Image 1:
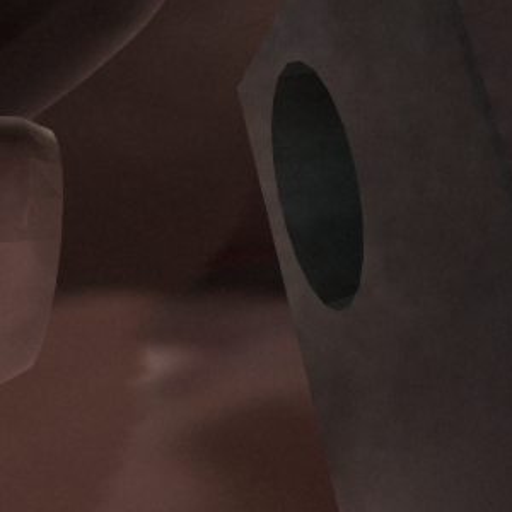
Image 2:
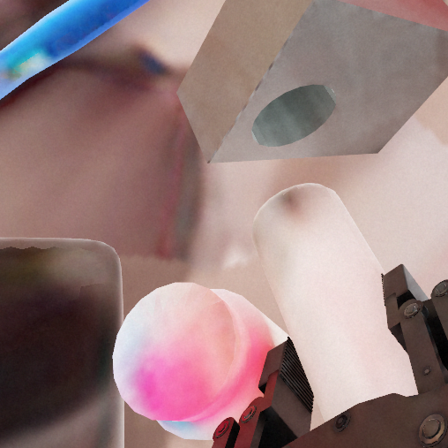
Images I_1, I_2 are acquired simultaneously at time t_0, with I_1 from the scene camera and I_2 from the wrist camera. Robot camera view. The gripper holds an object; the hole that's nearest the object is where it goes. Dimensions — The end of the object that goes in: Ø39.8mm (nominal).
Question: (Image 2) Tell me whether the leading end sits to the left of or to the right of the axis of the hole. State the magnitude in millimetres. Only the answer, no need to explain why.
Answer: 20.2 mm left

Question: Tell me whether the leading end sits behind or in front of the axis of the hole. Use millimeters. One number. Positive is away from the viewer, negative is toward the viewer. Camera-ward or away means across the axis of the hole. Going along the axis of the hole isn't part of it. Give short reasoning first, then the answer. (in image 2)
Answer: Image 2: leading end at (293, 213), hole at (295, 117)
Image 1: leading end at (35, 246), hole at (312, 184)
Let g be the gap along the axis, d the offset away from image 2's camera, and s the offset to the right in image 2
s ≈ -20.2 mm
In image 2 it looks 34.5 mm out along the axis: 0.86 g + 0.52 d + 0.03 s = 34.5
In image 1 it looks -0.3 mm across the axis (down is positive): 0.85 d + 0.53 s = -0.3
Solving: g = 33.4 mm, d = 12.2 mm
=> 12.2

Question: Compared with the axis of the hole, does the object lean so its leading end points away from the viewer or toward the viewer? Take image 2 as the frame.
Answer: Away
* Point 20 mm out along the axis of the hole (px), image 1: (165, 218)
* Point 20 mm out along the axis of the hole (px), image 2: (316, 152)
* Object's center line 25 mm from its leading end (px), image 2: (318, 262)
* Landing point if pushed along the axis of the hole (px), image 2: (261, 151)
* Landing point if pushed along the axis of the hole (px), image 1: (272, 192)
